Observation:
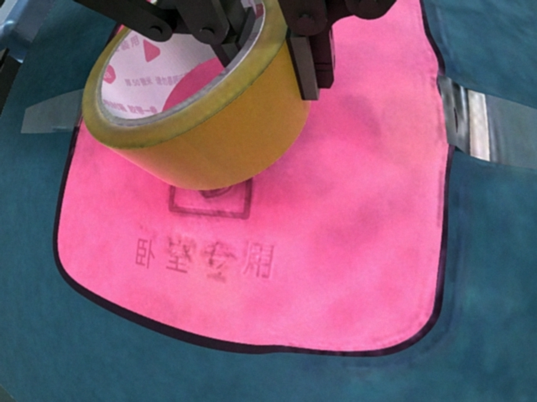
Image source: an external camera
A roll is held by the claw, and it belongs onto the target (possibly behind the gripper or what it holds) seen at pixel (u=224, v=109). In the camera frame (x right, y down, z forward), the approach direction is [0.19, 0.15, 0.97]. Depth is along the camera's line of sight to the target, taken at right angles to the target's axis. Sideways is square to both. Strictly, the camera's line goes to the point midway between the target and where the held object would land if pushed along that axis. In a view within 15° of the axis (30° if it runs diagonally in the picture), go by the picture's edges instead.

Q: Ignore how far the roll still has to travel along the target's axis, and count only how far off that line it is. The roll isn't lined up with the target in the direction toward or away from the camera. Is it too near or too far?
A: Too near
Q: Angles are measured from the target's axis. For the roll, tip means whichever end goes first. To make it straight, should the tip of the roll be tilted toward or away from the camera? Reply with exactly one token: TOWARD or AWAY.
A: AWAY
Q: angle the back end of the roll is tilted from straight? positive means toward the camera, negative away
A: -8°
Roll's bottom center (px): (215, 104)
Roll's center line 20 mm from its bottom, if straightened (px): (200, 86)
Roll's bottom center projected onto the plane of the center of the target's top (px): (232, 126)
